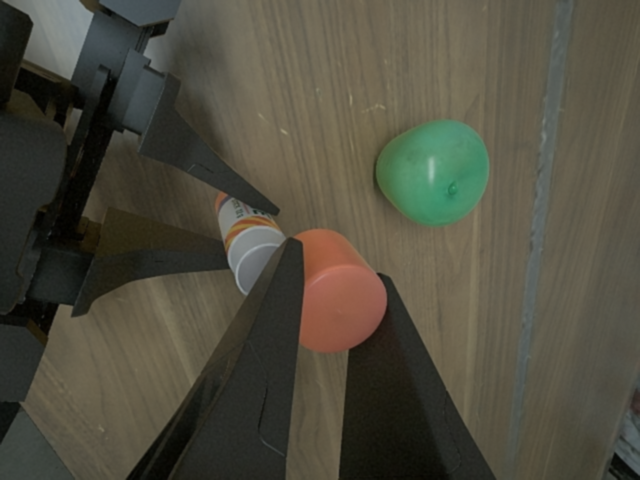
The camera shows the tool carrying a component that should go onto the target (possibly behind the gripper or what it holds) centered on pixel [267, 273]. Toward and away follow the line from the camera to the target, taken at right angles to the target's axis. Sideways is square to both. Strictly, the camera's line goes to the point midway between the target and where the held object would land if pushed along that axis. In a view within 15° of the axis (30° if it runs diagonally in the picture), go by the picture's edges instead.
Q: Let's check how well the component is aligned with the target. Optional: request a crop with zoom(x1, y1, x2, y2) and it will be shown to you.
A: zoom(210, 110, 440, 340)
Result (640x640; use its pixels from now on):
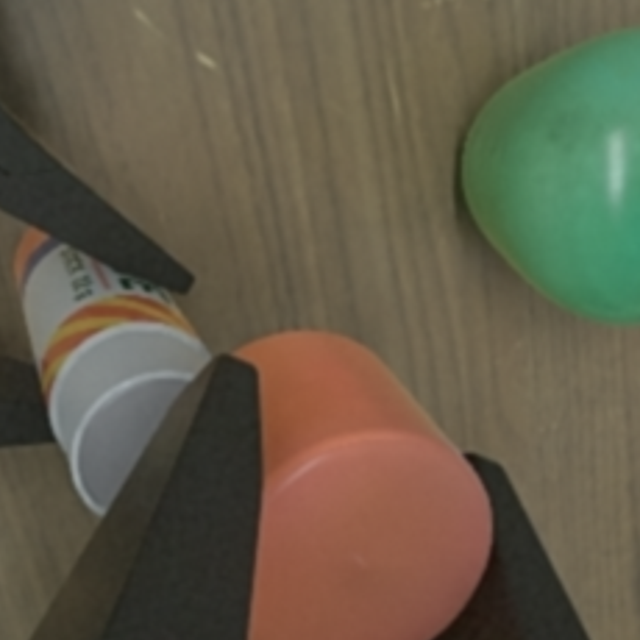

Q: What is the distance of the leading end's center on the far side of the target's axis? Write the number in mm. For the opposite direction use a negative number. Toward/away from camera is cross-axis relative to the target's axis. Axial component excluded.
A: -7.0

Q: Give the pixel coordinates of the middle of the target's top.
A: (161, 454)

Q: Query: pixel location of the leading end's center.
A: (293, 441)

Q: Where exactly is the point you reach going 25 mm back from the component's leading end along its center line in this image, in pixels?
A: (364, 566)

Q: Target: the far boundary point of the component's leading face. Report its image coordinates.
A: (337, 525)

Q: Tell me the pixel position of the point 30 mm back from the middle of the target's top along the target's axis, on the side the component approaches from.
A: (214, 573)

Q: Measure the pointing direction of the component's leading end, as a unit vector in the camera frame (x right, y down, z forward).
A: [-0.28, -0.39, 0.88]

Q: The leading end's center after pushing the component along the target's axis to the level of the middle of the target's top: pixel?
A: (234, 360)
